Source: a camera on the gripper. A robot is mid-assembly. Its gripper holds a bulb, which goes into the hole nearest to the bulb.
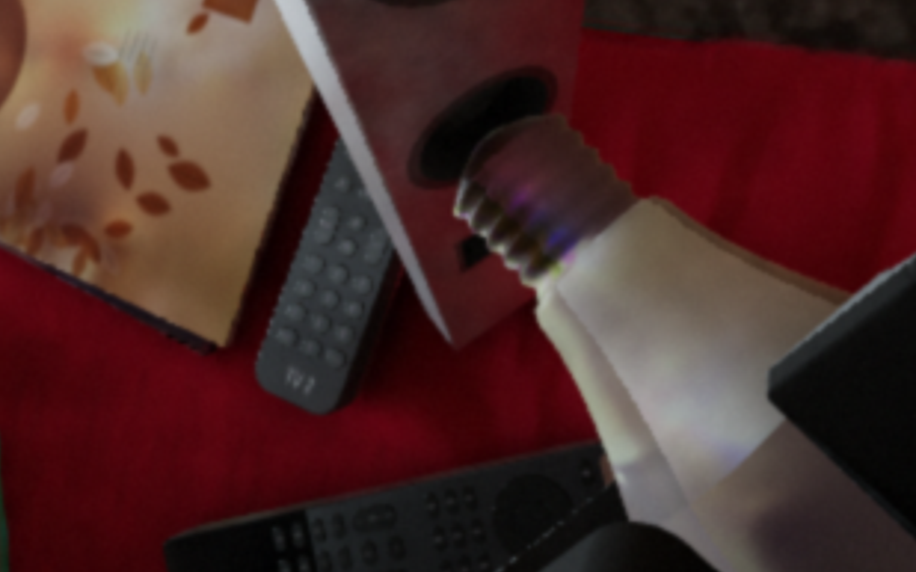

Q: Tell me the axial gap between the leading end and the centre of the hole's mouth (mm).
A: 4.3 mm

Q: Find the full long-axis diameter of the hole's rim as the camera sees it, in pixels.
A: 152 px

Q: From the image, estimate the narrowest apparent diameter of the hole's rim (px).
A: 65 px

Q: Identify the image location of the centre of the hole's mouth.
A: (486, 130)

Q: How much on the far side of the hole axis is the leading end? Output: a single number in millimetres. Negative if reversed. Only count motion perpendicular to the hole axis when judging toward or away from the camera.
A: -4.7

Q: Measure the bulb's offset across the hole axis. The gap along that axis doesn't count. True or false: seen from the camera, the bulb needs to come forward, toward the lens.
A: False

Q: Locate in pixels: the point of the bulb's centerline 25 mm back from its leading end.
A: (585, 241)

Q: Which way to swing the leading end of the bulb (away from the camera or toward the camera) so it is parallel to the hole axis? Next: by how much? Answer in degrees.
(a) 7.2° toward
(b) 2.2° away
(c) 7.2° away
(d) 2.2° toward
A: c

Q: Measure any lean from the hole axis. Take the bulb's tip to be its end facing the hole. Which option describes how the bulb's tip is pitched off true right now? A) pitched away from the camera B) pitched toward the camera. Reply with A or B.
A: B

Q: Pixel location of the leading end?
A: (489, 142)

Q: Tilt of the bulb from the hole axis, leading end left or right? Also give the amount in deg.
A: left, 5.3°

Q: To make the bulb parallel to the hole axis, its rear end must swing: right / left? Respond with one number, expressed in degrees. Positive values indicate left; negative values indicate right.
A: 5.3

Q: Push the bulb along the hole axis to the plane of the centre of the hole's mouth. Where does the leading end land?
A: (475, 125)

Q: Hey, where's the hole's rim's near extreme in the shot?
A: (463, 102)
